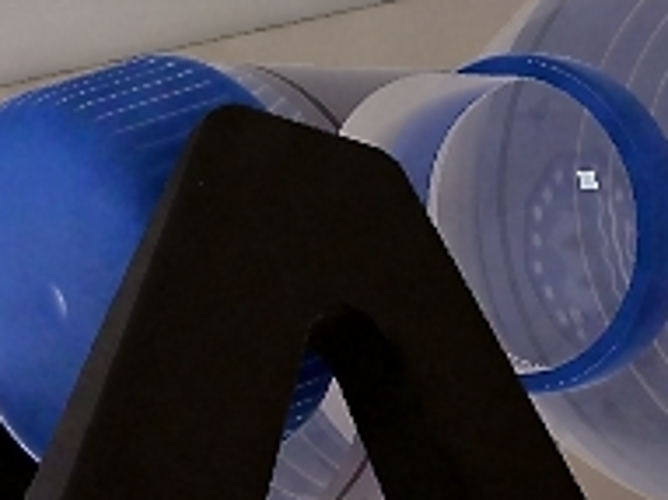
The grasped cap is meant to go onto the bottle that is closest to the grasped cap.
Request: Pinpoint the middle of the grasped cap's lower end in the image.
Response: (195, 252)
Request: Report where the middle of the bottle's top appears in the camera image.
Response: (430, 228)
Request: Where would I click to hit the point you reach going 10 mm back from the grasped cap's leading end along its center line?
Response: (88, 291)
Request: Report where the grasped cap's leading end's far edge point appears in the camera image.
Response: (77, 257)
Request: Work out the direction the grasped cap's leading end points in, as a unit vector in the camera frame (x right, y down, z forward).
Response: [0.74, -0.18, 0.65]
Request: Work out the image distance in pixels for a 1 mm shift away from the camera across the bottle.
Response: 9.5
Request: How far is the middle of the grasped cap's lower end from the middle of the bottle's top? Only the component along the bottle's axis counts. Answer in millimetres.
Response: 25 mm
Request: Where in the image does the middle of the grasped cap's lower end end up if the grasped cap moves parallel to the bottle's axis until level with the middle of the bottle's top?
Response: (414, 236)
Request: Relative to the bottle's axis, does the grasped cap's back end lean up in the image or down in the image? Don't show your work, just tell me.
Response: Down
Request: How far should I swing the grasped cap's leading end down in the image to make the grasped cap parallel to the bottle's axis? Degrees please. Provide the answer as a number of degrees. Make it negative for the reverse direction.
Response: +12
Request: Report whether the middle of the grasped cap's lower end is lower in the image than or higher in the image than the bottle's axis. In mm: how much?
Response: 1 mm lower
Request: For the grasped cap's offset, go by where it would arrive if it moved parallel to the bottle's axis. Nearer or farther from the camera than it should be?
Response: farther
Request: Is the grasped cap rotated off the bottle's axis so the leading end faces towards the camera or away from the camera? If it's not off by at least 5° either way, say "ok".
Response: ok
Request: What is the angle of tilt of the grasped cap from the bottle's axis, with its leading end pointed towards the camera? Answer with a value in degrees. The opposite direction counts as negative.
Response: +4
